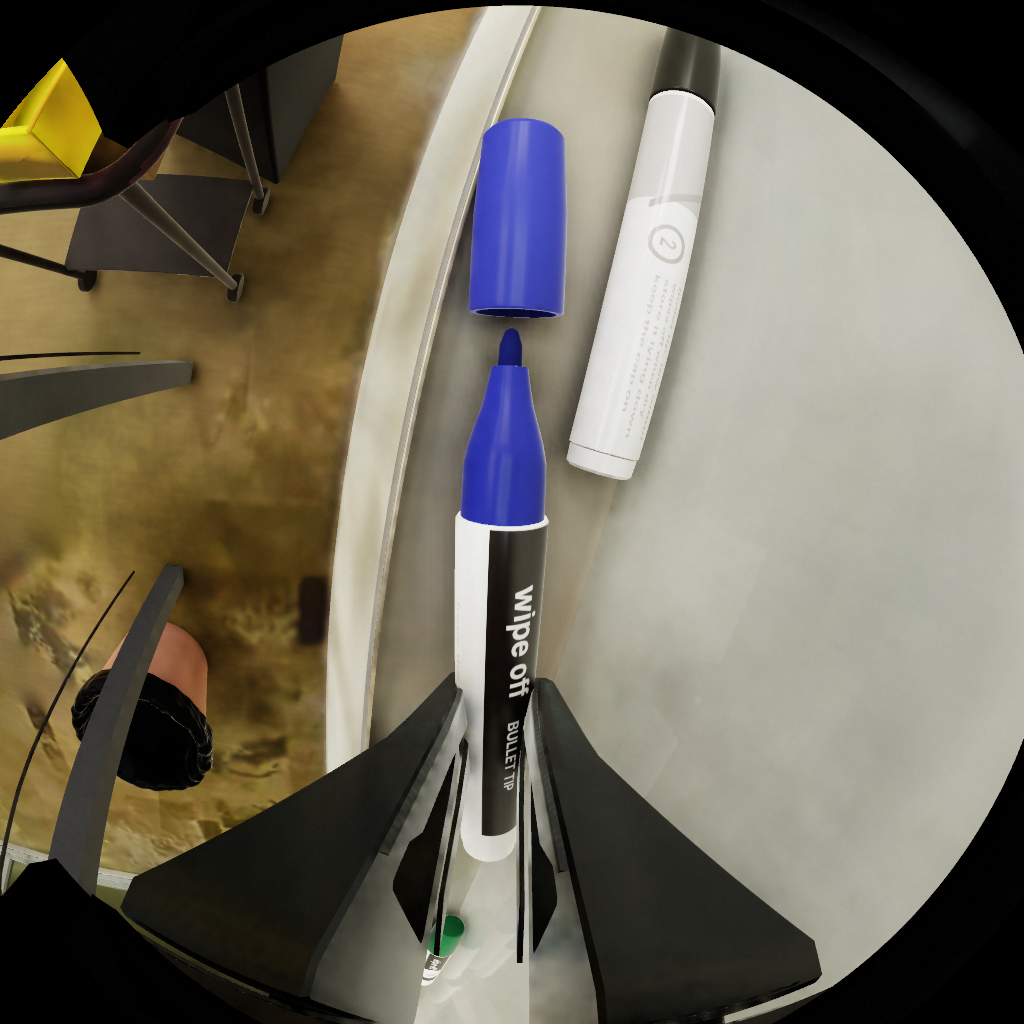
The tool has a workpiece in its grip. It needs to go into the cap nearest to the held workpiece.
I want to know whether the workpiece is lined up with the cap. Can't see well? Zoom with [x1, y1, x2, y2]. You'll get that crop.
[380, 270, 630, 520]
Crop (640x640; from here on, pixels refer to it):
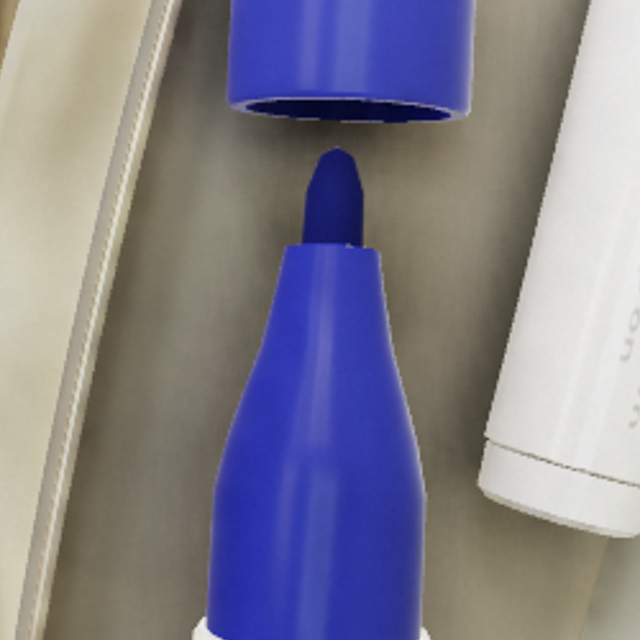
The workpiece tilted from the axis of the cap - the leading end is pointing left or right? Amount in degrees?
right, 0.5 degrees
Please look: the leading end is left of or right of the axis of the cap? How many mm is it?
left, 0.7 mm
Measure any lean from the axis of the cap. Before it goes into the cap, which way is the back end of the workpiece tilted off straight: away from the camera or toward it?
The back end is tilted 6.9° toward the camera.
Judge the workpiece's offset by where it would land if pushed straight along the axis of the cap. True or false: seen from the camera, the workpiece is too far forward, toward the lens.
True
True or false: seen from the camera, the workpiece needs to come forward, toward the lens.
False
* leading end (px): (337, 145)
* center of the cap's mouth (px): (348, 110)
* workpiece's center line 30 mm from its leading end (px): (316, 566)
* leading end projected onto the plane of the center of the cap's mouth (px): (339, 102)
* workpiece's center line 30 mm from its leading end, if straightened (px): (320, 554)
